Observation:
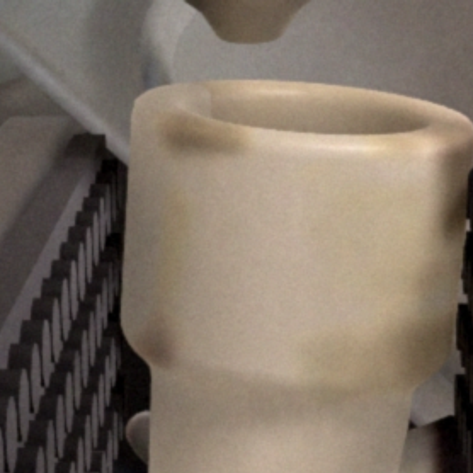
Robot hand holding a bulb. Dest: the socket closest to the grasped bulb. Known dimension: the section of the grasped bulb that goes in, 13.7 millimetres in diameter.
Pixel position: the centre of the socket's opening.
(305,107)
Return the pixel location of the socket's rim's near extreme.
(305,130)
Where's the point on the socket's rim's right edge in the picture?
(428,117)
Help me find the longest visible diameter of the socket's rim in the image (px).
246 px
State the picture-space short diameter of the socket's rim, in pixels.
42 px
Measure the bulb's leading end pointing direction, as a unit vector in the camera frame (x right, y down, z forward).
[0.03, 0.87, 0.50]
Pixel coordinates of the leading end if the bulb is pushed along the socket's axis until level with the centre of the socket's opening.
(244,115)
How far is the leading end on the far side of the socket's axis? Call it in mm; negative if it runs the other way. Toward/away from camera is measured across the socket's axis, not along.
-4.2
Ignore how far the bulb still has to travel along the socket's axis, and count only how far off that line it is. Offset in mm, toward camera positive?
4.2 mm
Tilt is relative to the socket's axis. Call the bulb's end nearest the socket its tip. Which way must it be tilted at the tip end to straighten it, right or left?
left
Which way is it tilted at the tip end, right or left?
right
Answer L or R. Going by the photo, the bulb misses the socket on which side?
L
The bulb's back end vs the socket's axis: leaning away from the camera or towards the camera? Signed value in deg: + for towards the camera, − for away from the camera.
+9.3
